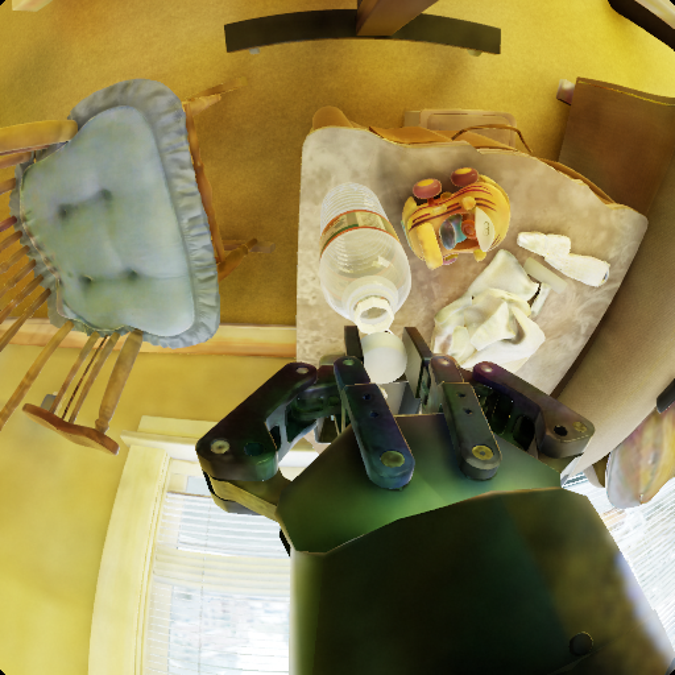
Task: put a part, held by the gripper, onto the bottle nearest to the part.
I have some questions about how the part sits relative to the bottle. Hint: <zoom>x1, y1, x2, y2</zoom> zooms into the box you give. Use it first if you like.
<zoom>300, 270, 440, 410</zoom>
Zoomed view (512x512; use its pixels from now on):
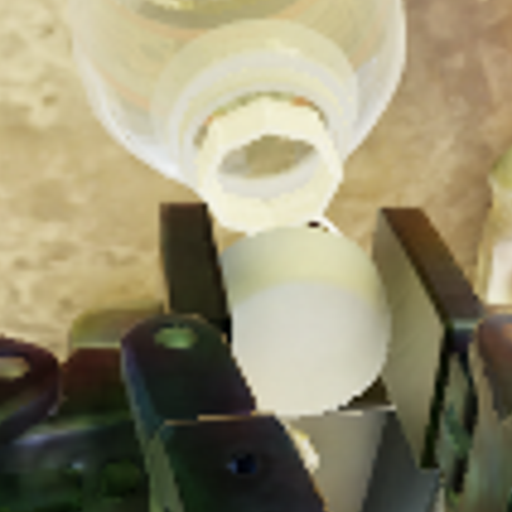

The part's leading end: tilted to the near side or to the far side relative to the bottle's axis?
Far side

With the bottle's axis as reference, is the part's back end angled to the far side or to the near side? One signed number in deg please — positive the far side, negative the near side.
-7

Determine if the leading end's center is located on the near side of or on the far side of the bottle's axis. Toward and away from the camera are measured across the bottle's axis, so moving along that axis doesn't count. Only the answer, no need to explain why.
Far side

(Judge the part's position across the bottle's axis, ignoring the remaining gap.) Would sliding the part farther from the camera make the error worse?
Yes
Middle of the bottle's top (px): (271, 183)
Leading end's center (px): (288, 303)
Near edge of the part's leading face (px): (272, 226)
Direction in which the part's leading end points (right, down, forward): [-0.02, -0.57, 0.82]
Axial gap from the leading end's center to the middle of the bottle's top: 23.1 mm
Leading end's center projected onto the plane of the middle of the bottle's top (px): (268, 202)
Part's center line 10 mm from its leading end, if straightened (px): (297, 354)
